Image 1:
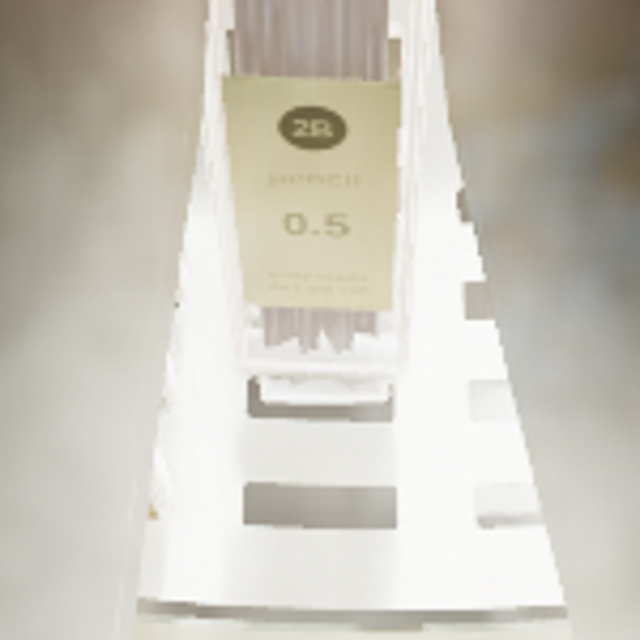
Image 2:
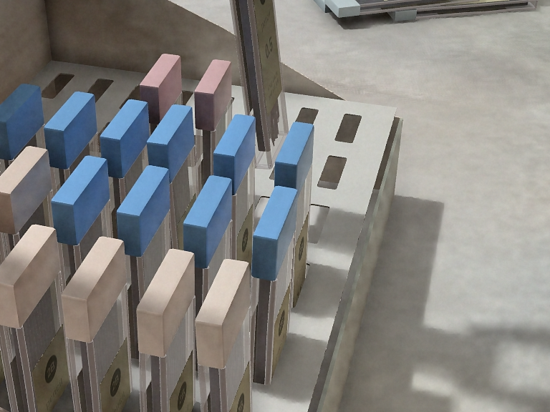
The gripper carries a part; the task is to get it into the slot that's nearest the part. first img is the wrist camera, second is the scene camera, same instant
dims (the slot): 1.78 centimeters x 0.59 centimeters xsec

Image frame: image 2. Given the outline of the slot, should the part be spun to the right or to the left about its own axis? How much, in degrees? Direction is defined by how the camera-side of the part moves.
1° right
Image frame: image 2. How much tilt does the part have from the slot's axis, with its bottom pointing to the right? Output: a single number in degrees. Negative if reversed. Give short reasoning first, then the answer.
Bottom at (271, 151)
30 mm back along its center line: (258, 45)
If it were straight, that would be at (273, 45)
The difference has a component of 15.6 px to the left
At about 4.15 px/mm, that's 15.6 / 4.15 = 3.8 mm
Its upper end leans asin(3.8 / 30) = 7° that way, so its bottom points to the right
Final answer: 7
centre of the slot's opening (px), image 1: (320, 399)
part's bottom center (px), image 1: (321, 353)
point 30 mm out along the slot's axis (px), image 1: (318, 305)
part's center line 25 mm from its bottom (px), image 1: (317, 228)
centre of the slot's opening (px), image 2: (263, 214)
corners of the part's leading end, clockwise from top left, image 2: (269, 133), (289, 134), (272, 170), (251, 169)
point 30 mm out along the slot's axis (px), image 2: (265, 118)
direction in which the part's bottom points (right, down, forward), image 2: [0.10, 0.82, 0.56]
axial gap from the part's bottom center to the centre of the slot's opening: 20.4 mm
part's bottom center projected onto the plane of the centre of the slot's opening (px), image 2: (269, 215)
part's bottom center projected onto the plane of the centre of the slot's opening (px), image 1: (323, 412)
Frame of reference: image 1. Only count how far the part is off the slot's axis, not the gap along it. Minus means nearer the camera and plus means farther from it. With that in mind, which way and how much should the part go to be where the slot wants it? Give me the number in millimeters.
+1.7 mm
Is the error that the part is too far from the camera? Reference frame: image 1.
No
